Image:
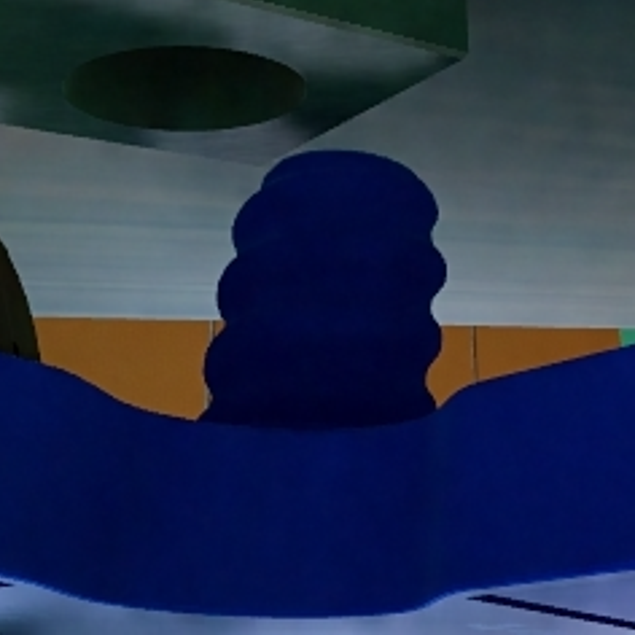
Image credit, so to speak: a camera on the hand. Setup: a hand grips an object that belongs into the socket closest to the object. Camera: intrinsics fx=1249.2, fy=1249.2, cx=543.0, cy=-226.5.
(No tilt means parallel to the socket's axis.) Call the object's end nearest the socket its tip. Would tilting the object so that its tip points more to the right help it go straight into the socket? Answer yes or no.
no

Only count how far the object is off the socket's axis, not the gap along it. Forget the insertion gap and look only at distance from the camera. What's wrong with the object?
Too far from the camera.

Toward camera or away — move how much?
11.6 mm toward the camera.

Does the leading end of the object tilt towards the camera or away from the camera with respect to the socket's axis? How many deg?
away, 5.4°

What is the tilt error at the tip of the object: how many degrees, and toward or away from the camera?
5.4° away from the camera

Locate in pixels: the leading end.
x=349, y=181

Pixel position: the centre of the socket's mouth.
x=187, y=92

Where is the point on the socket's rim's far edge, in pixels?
x=191, y=131

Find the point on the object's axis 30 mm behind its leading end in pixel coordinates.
x=308, y=509

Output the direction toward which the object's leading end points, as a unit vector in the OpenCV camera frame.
[0.02, -0.76, 0.65]

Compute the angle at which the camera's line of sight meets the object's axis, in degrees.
67.7°

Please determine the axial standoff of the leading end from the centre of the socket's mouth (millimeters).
5.4 mm

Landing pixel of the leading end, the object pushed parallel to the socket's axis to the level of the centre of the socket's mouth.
x=349, y=130

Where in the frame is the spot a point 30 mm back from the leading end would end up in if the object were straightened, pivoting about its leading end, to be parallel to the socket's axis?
x=345, y=514

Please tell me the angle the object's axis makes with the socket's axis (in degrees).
8.4°
